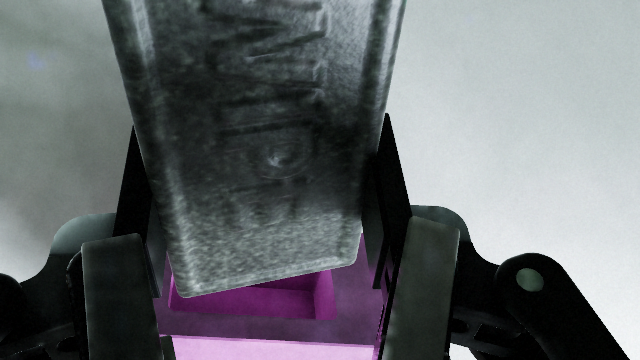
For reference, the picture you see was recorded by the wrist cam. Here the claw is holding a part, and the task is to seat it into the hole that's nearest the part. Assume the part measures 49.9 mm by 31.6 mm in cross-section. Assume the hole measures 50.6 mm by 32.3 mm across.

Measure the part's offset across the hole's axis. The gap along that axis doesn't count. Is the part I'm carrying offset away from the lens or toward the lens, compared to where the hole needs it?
It's offset toward the lens.

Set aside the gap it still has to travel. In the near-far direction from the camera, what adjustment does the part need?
Move it farther from the camera.

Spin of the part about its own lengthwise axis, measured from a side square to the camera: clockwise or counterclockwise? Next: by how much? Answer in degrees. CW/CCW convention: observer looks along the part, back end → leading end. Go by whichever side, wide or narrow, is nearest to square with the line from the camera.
10° counterclockwise

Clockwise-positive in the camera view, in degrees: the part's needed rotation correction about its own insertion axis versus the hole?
11°

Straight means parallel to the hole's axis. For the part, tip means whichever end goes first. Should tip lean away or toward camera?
toward

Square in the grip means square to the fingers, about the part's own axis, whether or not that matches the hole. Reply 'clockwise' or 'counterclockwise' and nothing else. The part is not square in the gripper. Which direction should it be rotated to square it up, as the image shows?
clockwise

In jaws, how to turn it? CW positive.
+11°

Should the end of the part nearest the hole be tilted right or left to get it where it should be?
left

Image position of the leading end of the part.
(259, 237)

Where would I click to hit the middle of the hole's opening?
(254, 274)

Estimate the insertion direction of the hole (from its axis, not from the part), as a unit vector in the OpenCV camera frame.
[-0.21, 0.77, 0.60]

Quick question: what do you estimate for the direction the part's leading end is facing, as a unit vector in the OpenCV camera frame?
[-0.06, 0.64, 0.77]

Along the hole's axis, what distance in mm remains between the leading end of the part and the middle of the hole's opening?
19.9 mm

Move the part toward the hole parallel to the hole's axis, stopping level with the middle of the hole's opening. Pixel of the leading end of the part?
(250, 283)

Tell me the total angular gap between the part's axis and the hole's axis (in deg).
15
